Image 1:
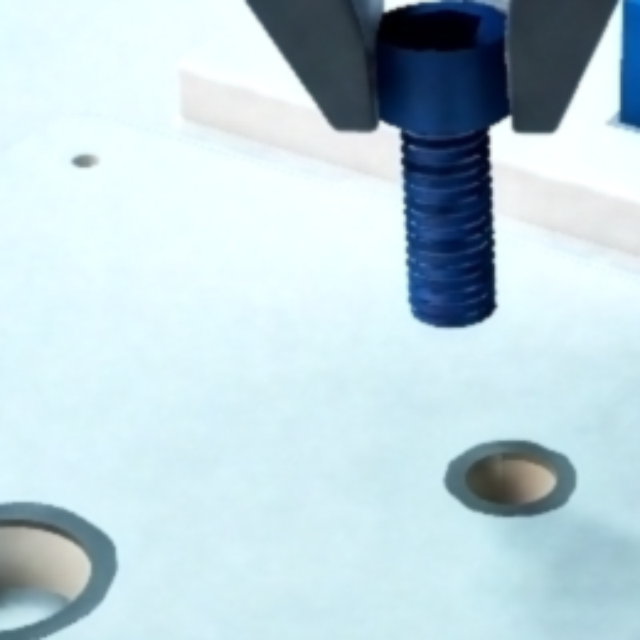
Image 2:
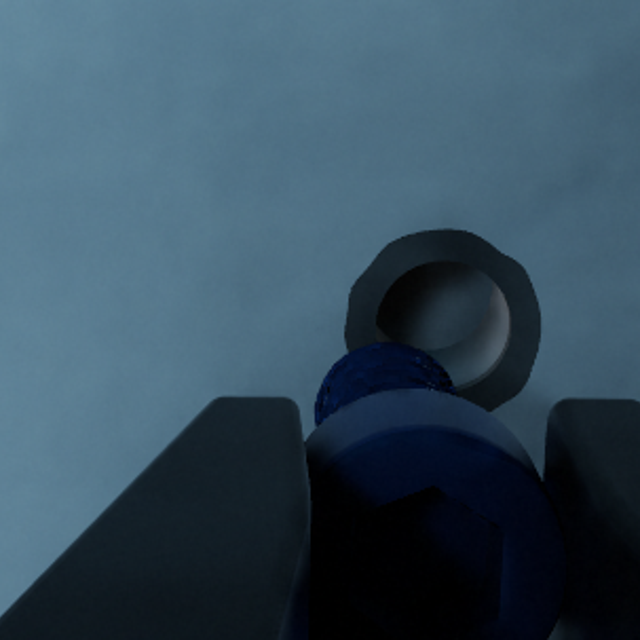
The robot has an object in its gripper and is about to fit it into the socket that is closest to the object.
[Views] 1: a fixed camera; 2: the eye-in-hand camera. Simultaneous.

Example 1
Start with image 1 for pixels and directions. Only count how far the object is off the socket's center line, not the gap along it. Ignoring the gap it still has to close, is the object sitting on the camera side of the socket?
No
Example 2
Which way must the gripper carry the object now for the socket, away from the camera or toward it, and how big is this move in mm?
Toward the camera, 0.6 mm.
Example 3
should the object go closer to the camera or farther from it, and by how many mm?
closer to the camera, 0.6 mm
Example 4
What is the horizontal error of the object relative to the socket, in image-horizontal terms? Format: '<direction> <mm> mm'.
left 5.3 mm
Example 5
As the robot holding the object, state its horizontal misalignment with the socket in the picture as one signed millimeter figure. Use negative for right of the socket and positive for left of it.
+5.3 mm
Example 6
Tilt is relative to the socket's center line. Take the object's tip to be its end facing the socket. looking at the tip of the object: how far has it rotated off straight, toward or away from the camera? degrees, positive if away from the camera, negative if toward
-5°
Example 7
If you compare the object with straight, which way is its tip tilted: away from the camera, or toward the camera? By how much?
Toward the camera, 5 degrees
